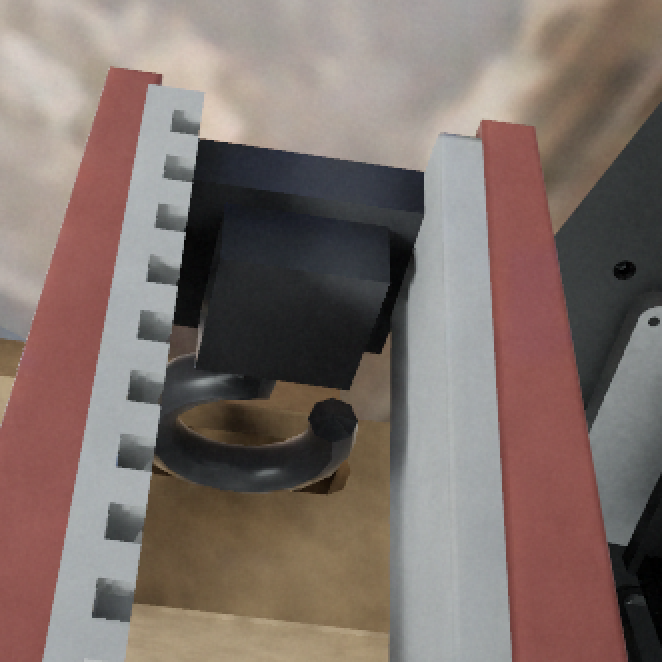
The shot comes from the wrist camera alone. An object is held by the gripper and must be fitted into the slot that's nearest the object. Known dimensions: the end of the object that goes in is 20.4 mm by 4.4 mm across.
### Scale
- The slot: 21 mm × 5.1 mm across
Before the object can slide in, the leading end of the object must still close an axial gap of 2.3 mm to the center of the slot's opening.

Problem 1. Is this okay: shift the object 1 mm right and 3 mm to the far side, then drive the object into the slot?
No. Swing the object's rear end 8° to the near side, pivoting on its leading end. Then make that move, and slide it straight in.
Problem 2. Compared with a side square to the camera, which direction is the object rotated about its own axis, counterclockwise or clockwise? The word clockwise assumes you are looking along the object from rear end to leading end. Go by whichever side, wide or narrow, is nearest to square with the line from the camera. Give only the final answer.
Counterclockwise
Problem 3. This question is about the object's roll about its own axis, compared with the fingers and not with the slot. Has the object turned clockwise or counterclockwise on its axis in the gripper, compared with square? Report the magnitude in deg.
Counterclockwise, 1°
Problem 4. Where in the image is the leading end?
[226, 479]
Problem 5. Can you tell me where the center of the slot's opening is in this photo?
[243, 458]
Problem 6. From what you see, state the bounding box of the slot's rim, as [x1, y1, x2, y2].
[135, 423, 351, 494]
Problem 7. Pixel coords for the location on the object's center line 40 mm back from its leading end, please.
[304, 213]
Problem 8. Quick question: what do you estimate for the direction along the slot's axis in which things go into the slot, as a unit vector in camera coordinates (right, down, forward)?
[-0.09, 0.64, 0.77]
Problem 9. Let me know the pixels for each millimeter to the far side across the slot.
10.1
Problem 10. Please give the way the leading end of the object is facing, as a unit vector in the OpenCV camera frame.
[-0.14, 0.73, 0.67]
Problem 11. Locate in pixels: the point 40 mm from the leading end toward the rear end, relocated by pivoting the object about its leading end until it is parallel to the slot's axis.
[279, 275]
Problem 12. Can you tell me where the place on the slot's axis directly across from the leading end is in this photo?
[245, 449]
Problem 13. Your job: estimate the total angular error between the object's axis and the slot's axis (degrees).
8°
